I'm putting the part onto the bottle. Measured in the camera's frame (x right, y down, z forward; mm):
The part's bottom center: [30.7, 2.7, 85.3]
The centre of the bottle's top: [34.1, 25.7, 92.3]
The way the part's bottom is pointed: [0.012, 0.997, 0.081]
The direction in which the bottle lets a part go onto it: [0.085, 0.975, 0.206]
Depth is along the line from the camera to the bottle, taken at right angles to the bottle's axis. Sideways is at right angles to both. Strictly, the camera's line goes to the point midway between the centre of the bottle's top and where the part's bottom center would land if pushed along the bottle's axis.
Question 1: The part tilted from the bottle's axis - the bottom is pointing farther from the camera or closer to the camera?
closer
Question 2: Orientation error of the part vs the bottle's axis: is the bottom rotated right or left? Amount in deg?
1° left
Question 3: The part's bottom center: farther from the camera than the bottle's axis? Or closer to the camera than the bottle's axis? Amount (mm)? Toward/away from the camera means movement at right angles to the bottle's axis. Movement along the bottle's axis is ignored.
2.4 mm closer
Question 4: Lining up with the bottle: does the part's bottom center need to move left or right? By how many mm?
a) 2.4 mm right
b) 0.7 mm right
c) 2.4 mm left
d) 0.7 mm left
b
